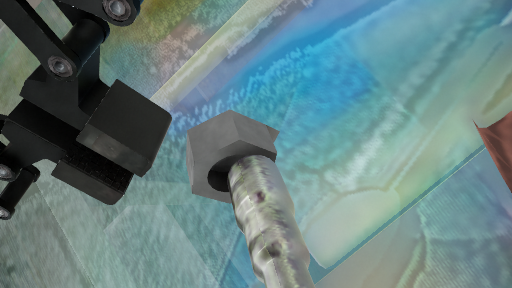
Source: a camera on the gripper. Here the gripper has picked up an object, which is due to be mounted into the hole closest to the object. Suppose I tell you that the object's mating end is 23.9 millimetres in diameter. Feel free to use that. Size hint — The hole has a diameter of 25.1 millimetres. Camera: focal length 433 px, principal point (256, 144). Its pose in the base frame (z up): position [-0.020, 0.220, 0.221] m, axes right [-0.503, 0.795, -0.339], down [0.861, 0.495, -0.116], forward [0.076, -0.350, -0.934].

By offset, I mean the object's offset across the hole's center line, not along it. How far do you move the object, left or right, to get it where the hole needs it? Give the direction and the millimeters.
7.6 mm left

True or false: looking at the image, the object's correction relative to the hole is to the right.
False

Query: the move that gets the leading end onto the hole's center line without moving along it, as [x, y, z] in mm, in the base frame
[5.7, -4.4, 2.5]

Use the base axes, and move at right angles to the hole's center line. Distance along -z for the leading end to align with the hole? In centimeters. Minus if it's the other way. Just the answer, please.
-0.25

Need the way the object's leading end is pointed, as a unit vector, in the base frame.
[-0.23, -0.67, -0.71]

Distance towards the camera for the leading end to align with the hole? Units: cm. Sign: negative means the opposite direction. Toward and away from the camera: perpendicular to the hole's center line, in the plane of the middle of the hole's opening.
-0.01

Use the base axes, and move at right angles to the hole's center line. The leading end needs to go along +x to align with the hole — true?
yes

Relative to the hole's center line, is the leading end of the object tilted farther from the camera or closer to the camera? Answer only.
farther

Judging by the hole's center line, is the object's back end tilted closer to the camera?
yes

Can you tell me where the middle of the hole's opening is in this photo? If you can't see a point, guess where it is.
(234, 174)

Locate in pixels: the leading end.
(253, 177)

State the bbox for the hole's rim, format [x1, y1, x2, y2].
[207, 154, 260, 192]

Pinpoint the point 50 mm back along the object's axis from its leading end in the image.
(277, 251)

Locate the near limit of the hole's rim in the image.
(228, 156)

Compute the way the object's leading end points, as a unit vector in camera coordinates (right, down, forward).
[-0.17, -0.45, 0.88]

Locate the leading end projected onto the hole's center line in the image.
(237, 183)

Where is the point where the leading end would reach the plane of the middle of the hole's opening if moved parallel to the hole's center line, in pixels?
(250, 168)
